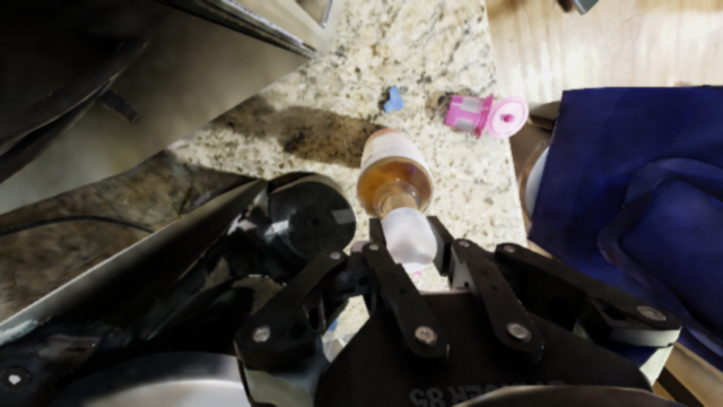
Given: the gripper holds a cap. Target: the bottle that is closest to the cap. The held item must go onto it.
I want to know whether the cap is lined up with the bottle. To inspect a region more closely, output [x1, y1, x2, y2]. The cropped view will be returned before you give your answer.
[330, 170, 450, 290]
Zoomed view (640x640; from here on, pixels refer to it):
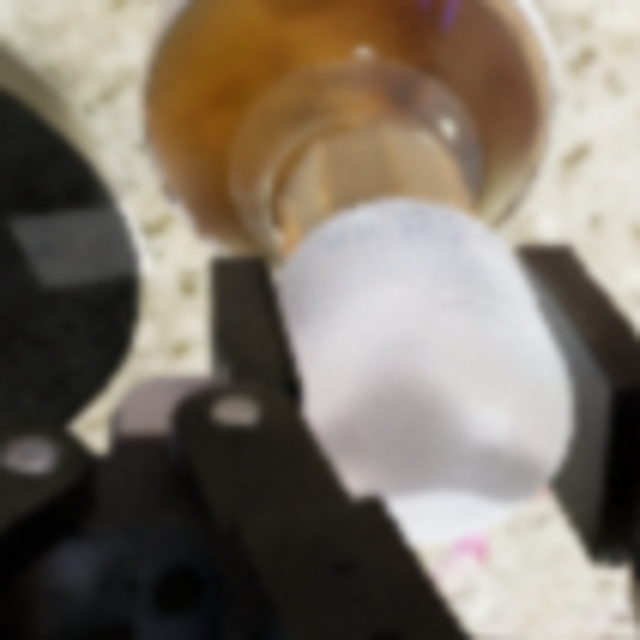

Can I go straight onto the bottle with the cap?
No. Swing the cap's rear end 3° away from the camera, pivoting on its leading end. Then push it straight on.
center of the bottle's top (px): [390, 285]
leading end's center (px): [397, 318]
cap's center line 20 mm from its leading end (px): [419, 406]
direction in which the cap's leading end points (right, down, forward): [0.04, -0.37, 0.93]
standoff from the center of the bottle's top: 7.4 mm
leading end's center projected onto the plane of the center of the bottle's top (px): [391, 288]
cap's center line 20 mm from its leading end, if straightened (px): [415, 414]
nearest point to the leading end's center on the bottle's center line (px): [395, 316]
